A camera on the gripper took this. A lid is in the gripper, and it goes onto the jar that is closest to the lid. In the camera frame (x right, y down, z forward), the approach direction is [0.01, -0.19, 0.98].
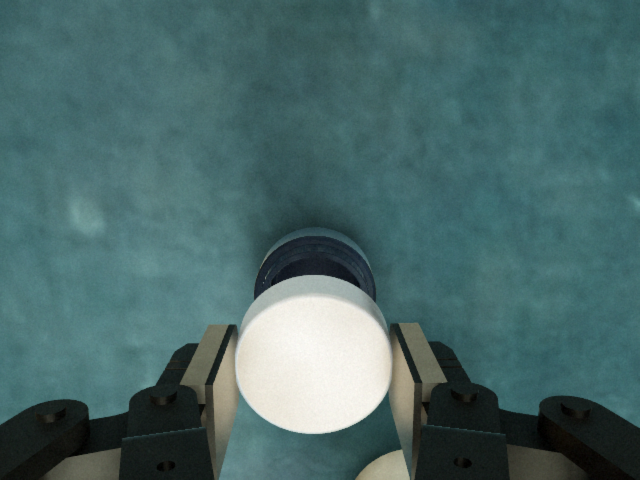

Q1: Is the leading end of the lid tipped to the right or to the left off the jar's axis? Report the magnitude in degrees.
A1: left, 1°
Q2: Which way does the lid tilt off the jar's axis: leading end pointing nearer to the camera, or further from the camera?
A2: nearer
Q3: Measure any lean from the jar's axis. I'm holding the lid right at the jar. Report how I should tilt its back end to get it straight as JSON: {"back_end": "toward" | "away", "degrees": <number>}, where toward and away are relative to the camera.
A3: {"back_end": "toward", "degrees": 9}
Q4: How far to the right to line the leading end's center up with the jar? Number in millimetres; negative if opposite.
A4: -0.3
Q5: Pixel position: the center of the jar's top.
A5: (314, 306)
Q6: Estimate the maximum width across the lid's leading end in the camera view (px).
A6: 150 px
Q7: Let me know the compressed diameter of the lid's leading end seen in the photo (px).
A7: 132 px
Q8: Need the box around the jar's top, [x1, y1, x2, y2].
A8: [258, 251, 370, 358]
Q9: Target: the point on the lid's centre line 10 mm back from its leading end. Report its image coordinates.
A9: (314, 363)
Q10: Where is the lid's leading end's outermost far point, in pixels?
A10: (310, 407)
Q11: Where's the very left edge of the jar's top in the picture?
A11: (258, 303)
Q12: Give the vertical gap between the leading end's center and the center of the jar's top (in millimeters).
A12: 33.5 mm
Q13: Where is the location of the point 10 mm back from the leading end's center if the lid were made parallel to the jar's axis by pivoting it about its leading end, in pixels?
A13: (313, 357)
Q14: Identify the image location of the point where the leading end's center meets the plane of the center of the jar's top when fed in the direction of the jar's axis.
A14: (315, 306)
